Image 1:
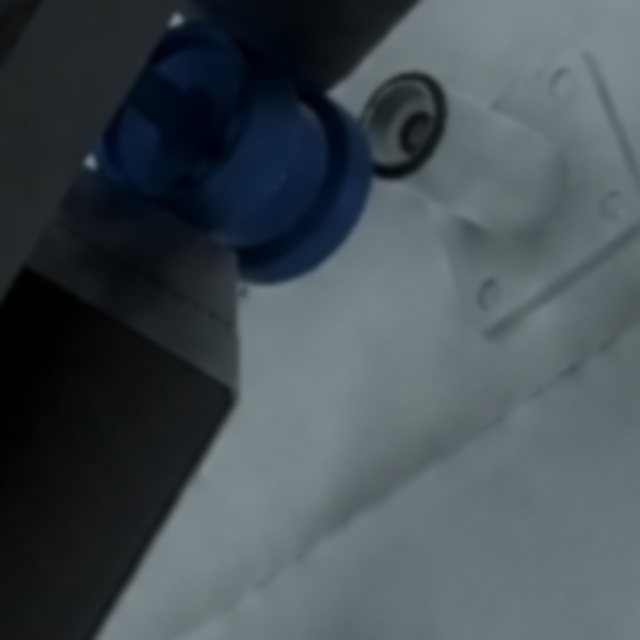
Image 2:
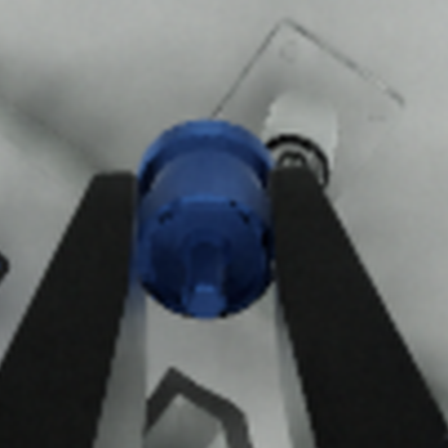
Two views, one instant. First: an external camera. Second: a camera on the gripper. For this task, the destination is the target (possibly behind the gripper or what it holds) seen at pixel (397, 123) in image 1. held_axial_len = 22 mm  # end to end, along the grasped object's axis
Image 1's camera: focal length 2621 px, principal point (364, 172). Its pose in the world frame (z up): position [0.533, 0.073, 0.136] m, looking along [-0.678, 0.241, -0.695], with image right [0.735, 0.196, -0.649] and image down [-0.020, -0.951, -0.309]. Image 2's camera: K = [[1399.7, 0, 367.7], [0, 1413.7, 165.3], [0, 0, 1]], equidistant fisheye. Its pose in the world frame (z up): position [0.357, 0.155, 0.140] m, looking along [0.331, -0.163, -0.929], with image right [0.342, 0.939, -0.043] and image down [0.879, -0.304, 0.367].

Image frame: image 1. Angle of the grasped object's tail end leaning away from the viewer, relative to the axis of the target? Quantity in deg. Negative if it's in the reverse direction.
-7

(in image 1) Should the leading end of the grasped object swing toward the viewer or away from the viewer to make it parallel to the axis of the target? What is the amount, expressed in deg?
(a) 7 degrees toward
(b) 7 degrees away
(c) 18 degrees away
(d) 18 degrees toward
a

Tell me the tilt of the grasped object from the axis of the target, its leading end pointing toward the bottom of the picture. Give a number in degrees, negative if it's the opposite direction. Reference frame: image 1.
7

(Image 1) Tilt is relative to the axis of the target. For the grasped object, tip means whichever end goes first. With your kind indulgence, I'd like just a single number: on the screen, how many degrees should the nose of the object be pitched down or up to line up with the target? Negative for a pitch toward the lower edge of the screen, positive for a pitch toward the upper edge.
+7°

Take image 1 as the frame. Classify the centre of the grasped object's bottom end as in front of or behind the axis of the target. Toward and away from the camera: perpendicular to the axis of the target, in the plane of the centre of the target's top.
behind

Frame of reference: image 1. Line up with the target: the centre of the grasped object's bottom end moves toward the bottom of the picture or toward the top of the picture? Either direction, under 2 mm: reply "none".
up

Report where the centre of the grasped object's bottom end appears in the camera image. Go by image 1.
(288, 192)

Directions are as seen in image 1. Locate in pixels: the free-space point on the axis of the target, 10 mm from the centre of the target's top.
(306, 77)

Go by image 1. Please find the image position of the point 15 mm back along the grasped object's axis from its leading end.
(171, 109)

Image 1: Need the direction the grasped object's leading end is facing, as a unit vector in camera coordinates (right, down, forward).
[0.51, 0.38, 0.77]

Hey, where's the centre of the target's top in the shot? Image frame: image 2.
(290, 173)

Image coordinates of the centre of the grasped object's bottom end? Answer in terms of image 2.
(207, 181)

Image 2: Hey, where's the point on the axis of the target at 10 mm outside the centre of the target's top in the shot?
(281, 210)

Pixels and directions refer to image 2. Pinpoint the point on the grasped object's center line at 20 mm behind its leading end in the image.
(205, 289)

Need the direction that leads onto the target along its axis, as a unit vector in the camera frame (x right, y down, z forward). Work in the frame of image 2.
[0.04, -0.37, 0.93]

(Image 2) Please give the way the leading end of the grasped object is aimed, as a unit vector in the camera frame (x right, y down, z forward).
[-0.09, -0.47, 0.88]

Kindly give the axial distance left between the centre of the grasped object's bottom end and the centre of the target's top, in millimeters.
6 mm

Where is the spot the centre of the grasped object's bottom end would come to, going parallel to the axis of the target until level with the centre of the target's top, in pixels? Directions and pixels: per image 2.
(215, 161)

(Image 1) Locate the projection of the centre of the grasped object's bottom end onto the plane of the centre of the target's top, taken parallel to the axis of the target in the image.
(339, 215)

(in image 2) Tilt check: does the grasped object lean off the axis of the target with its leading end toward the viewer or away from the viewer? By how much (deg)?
toward, 4 degrees

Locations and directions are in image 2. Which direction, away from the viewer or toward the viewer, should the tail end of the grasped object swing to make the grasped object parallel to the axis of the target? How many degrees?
toward, 4 degrees
